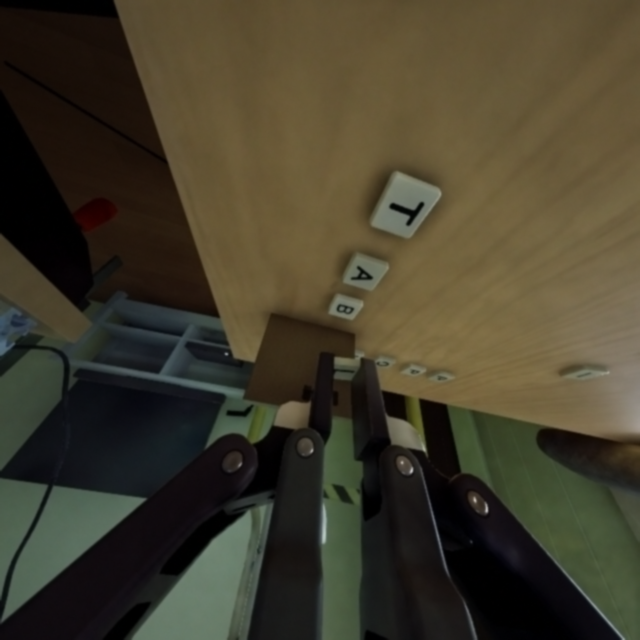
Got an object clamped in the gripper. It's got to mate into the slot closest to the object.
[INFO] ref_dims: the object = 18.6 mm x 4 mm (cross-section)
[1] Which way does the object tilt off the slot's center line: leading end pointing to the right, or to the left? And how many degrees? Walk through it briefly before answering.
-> Leading end at (338, 376)
10 mm back along its center line: (342, 368)
If it were straight, that would be at (344, 370)
The difference has a component of 2.3 px to the left
At about 1.83 px/mm, that's 2.3 / 1.83 = 1.3 mm
Its rear end leans asin(1.3 / 10) = 7° that way, so its leading end points to the right
Answer: 7 deg right
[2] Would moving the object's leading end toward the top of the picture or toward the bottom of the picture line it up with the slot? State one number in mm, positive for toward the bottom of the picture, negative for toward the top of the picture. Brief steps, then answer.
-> Leading end at (338, 376), slot at (320, 395)
Gap along the axis ≈ 26.5 mm
Pushed straight in, it lands at (325, 386)
Its miss has a component of 8.9 px toward the top of the picture
Scale that way ≈ 1.58 px/mm
Offset = 8.9 / 1.58 = 5.6 mm
Answer: 5.6
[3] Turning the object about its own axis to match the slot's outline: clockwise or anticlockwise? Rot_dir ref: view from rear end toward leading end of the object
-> Clockwise
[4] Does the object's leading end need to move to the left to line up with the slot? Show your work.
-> Leading end at (338, 376), slot at (320, 395)
Gap along the axis ≈ 26.5 mm
Pushed straight in, it lands at (325, 386)
Its miss has a component of 4.5 px to the right
Scale that way ≈ 1.46 px/mm
Offset = 4.5 / 1.46 = 3.1 mm
Answer: Yes
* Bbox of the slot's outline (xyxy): [301, 384, 338, 406]
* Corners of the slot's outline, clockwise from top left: (304, 384), (338, 391), (337, 406), (301, 399)
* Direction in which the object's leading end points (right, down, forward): [-0.13, 0.61, 0.78]
